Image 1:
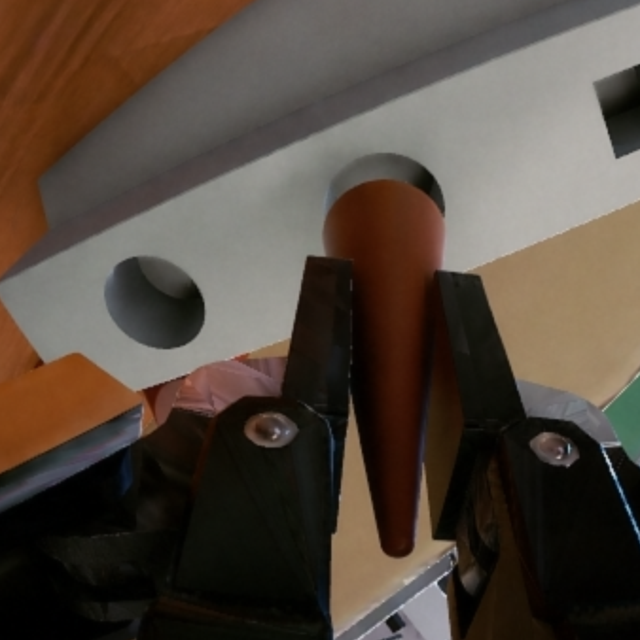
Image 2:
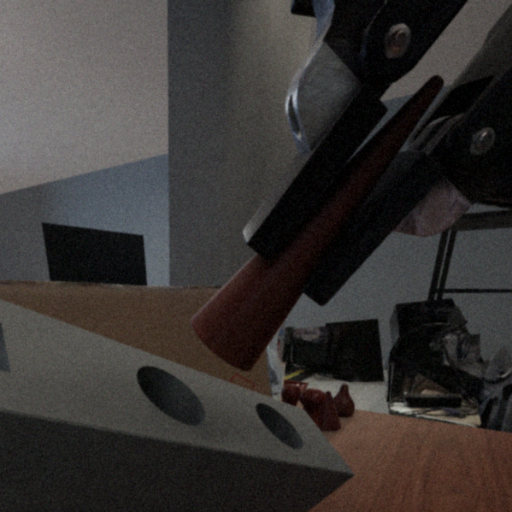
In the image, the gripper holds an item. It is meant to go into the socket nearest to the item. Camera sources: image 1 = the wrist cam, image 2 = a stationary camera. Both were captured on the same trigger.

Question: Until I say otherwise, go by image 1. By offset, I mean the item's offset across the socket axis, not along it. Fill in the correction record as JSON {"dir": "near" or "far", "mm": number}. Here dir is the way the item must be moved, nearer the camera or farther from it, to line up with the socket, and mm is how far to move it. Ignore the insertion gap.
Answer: {"dir": "far", "mm": 5.3}
